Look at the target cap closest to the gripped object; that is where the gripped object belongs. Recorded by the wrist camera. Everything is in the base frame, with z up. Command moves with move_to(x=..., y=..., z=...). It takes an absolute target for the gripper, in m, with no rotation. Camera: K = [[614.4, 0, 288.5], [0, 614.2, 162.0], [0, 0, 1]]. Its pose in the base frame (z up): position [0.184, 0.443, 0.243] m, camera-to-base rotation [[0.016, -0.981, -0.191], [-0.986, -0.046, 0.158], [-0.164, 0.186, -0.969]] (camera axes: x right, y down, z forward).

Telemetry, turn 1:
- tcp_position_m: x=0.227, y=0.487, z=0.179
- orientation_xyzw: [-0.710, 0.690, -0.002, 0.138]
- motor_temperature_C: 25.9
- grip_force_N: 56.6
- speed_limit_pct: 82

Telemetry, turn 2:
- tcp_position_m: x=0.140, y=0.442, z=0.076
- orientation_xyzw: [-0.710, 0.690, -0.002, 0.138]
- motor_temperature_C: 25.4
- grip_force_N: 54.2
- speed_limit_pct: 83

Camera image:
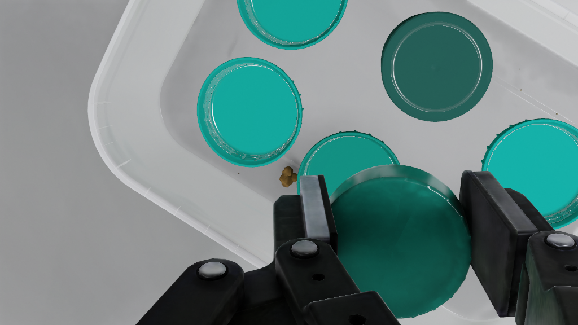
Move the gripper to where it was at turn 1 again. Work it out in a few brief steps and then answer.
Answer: Now at x=0.140, y=0.442, z=0.076
Move by x=0.087, y=0.045, z=0.103
x: 0.140 + 0.087 = 0.227
y: 0.442 + 0.045 = 0.487
z: 0.076 + 0.103 = 0.179
Answer: move_to(x=0.227, y=0.487, z=0.179)
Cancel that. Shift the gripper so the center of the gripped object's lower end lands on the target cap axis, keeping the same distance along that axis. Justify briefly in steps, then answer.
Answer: Now at x=0.140, y=0.442, z=0.076
Move by x=0.000, y=0.016, z=0.000
x: 0.140 + 0.000 = 0.140
y: 0.442 + 0.016 = 0.458
z: 0.076 + 0.000 = 0.076
Answer: move_to(x=0.140, y=0.458, z=0.076)
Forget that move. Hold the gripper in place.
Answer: move_to(x=0.140, y=0.442, z=0.076)
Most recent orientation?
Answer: [-0.710, 0.690, -0.002, 0.138]
